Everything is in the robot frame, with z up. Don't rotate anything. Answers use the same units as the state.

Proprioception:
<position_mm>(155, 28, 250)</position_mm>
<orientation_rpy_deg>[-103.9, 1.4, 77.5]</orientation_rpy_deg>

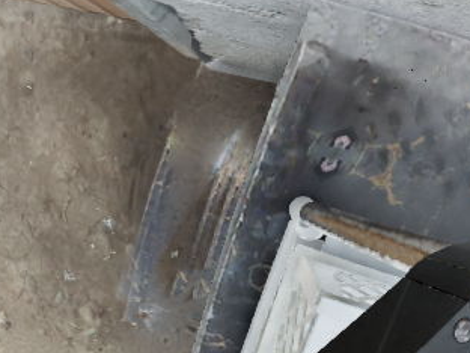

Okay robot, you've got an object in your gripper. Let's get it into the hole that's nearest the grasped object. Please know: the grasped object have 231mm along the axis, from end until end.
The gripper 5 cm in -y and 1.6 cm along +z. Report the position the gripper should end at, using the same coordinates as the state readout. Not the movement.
(155, -22, 266)
